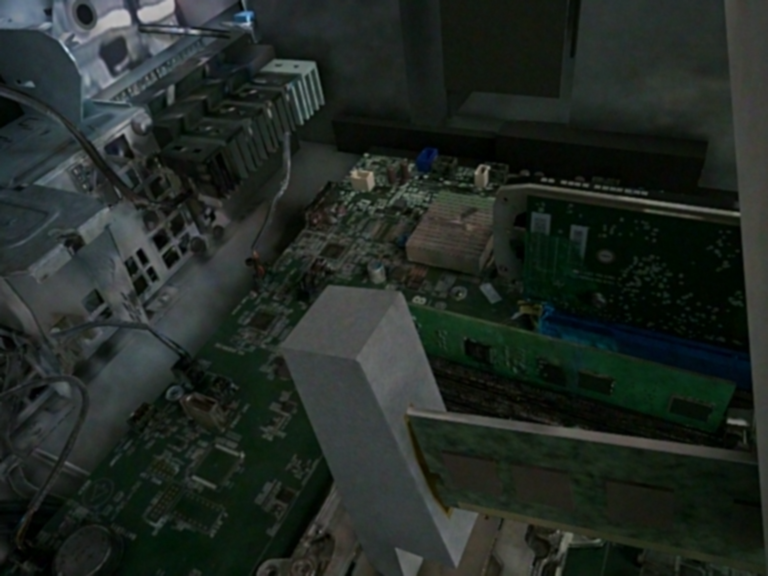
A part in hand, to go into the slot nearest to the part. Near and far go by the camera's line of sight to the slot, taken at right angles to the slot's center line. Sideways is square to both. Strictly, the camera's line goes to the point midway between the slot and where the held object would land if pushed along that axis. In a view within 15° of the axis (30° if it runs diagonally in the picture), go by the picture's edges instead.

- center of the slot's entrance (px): (431, 466)
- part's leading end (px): (427, 460)
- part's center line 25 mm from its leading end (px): (556, 483)
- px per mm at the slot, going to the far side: 1.9
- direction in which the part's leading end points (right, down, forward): [-0.89, -0.03, 0.46]
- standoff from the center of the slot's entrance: 0.62 cm
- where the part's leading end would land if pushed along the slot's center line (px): (401, 453)
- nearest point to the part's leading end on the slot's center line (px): (456, 472)

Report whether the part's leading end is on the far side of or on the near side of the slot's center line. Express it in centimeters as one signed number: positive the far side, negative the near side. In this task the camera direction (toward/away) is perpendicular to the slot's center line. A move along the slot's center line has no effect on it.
-1.58

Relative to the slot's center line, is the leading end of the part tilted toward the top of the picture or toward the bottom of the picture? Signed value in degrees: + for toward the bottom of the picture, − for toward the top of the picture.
+4

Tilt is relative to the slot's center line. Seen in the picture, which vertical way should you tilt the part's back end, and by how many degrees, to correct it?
Down, 4°

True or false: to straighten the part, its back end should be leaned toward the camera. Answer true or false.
true

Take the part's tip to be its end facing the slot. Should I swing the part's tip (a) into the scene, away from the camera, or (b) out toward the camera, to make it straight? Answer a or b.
a
